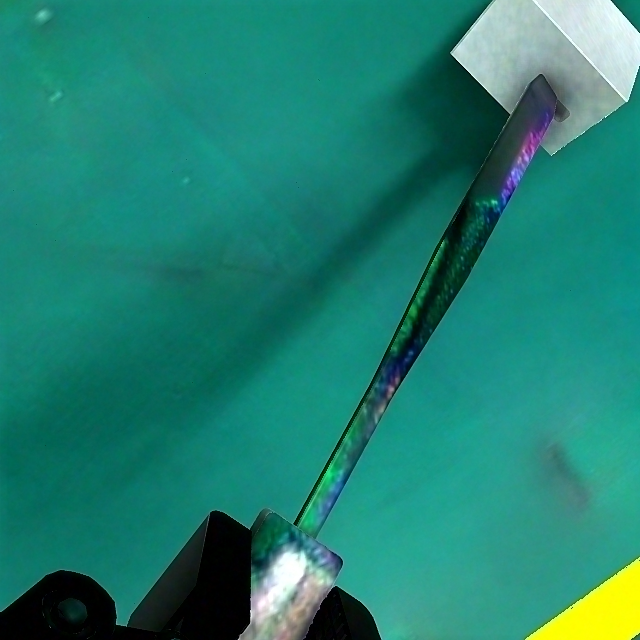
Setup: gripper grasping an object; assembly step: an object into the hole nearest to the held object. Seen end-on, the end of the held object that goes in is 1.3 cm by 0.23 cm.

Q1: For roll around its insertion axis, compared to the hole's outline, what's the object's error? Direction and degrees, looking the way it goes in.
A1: Clockwise 11°
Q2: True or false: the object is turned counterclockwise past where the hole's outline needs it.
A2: False
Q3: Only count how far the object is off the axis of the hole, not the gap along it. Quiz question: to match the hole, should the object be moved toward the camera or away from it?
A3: Away from it
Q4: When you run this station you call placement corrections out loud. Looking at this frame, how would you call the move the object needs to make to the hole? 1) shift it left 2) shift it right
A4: 2
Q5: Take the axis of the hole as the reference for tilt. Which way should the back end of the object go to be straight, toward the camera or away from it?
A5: Toward the camera, by 4°.
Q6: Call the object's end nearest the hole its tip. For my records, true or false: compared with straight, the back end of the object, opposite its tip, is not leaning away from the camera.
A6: False
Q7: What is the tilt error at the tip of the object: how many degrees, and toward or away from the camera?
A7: 4° toward the camera
